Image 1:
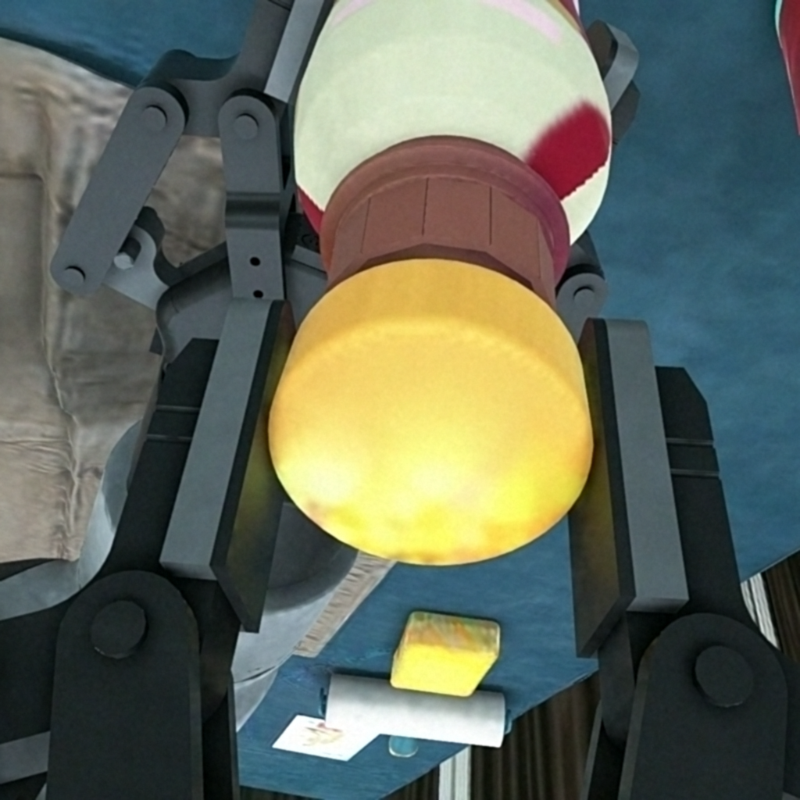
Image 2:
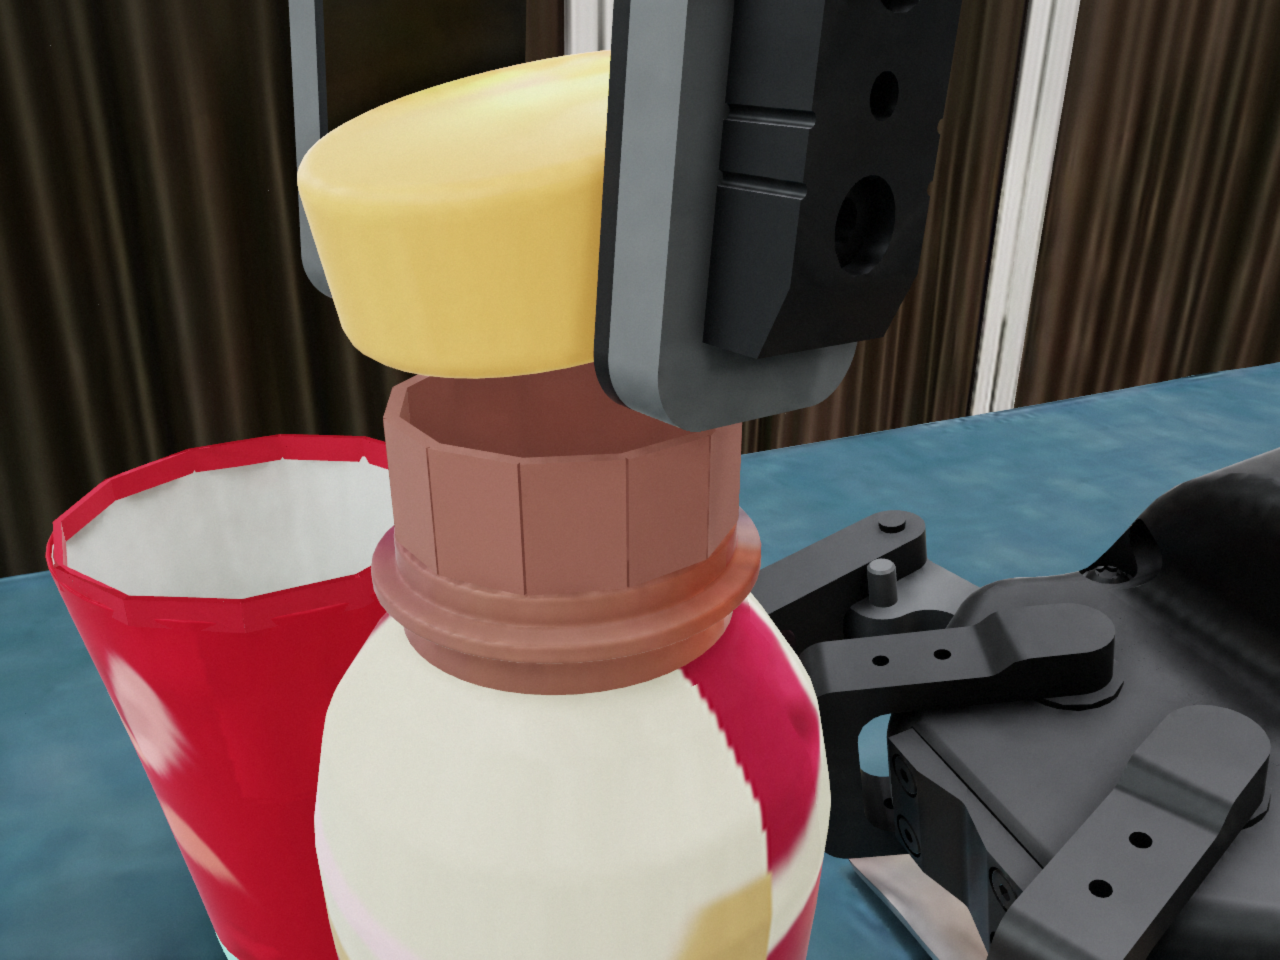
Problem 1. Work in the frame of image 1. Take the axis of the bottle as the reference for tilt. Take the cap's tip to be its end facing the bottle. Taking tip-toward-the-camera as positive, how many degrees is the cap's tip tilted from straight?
-13 degrees
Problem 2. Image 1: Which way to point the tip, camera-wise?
Toward the camera.
